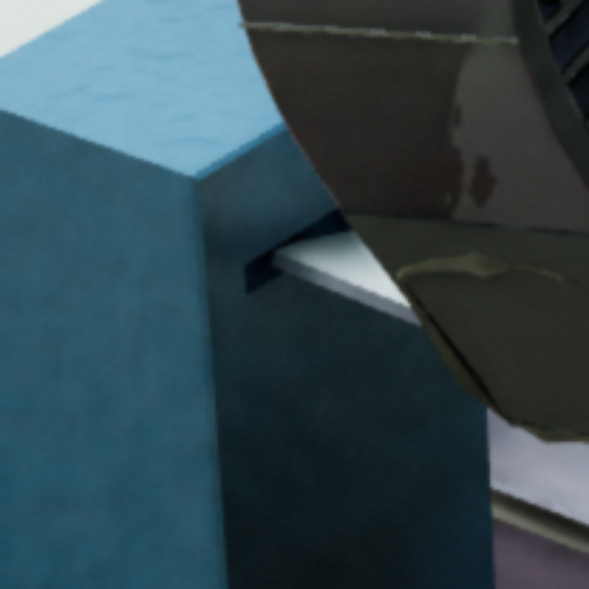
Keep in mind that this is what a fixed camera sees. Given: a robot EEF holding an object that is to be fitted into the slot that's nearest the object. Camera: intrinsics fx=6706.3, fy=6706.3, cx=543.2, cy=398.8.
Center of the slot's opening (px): (314, 238)
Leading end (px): (334, 240)
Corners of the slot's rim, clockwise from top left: (244, 265), (380, 181), (382, 211), (246, 295)
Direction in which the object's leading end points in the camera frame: [-0.74, -0.30, 0.60]
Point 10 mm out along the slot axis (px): (420, 276)
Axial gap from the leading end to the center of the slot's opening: 2 mm
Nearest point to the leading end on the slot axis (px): (334, 245)
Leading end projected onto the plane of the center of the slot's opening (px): (313, 232)
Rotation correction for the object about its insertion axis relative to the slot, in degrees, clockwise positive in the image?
-13
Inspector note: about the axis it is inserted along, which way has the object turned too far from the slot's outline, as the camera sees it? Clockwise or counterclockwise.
clockwise
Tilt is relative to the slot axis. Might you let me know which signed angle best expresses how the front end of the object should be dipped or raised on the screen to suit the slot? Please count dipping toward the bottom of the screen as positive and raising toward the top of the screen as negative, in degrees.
+2°
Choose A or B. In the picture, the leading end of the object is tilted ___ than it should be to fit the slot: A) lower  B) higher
B
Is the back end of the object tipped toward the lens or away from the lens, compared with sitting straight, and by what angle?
Toward the lens, 4°
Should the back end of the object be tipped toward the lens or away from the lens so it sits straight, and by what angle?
Away from the lens, 4°
